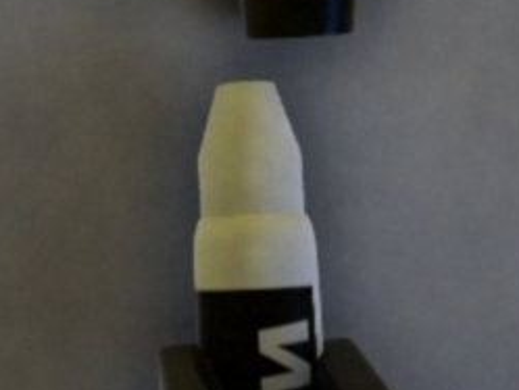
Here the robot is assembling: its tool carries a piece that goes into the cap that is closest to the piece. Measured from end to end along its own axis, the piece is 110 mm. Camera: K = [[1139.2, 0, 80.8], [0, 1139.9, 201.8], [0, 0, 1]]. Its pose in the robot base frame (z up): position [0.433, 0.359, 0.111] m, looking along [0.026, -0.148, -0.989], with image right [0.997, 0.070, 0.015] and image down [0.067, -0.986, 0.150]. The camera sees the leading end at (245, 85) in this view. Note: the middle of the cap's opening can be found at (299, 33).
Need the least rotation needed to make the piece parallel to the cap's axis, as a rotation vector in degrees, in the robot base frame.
[12, 2, 1]
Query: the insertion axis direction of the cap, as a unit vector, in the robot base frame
[-0.13, 0.99, 0.01]
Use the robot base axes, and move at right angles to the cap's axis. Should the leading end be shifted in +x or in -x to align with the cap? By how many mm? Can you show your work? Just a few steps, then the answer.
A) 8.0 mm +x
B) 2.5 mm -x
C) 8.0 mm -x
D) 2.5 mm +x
Move right ≈ 7.8 mm, along [0.98, 0.13, 0.18]
Move away from the camera ≈ 2.3 mm, along [0.17, 0.04, -0.98]
x: 7.8 × 0.98 + 2.3 × 0.17 = 8.0 mm
Answer: A
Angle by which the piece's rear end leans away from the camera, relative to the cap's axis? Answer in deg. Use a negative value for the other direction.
-12
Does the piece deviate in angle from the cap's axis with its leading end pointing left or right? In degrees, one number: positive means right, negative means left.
-1
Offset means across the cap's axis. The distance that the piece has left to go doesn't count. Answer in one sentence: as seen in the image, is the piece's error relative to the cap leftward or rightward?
Its error is leftward.
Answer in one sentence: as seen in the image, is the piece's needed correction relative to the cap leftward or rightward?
Its needed correction is rightward.
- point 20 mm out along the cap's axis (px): (303, 172)
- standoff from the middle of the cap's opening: 6.8 mm
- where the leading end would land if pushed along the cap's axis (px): (243, 37)
